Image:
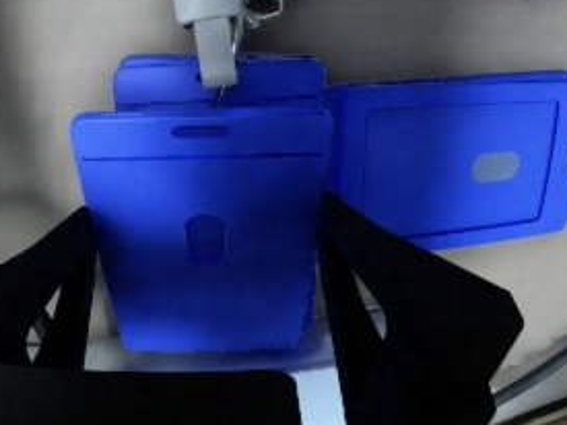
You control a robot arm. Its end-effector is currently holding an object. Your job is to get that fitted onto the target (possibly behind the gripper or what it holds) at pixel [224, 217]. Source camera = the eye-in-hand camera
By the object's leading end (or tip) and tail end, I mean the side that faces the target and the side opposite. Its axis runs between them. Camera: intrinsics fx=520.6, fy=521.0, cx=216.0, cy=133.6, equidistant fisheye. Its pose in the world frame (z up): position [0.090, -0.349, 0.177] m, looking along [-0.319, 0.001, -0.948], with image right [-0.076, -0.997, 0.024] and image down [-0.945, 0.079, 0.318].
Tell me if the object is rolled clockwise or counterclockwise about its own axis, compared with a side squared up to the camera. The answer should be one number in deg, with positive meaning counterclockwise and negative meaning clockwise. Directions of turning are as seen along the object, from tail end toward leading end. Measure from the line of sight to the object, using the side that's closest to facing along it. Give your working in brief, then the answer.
Across its leading end, its midline runs from [101, 252] to [312, 248]
Square to the camera, that would run from [100, 250] to [312, 251]
So it's rolled about 2° counterclockwise
Answer: +2
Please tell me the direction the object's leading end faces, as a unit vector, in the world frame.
[0.29, -0.03, -0.96]
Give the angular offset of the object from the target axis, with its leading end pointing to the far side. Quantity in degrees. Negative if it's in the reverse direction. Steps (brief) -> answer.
If it were straight, the object would be seen about 32° from end-on
It's seen about 48° from end-on
Its tail end leans 48 - 32 = 16° to the far side, so its leading end points to the near side
Answer: -16
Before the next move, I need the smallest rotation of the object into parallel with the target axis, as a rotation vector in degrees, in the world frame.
[2, 17, 0]
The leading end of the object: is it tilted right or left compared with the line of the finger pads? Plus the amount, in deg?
Unclear from this view: somewhere between 15° left and 20° right. A closer look or another angle would help.
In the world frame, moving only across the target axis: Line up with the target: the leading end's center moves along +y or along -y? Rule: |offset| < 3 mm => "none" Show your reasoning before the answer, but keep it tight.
Move right ≈ 6.4 mm, along [-0.04, -1.00, 0.00]
Move to the far side ≈ -2.5 mm, along [-1.00, 0.04, 0.00]
y: 6.4 × -1.0 + -2.5 × 0.04 = -6.5 mm
Answer: -y
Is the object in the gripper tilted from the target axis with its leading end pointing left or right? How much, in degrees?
1° right
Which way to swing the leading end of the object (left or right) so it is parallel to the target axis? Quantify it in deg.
1° left
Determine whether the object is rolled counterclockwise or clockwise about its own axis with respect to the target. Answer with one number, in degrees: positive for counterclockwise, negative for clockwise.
-1
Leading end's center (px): [206, 252]
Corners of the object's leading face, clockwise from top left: [69, 111], [332, 105], [296, 338], [125, 342]
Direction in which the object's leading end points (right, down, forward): [-0.01, -0.58, 0.82]
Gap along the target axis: 19.0 mm
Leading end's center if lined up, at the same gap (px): [226, 245]
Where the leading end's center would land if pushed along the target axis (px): [206, 224]
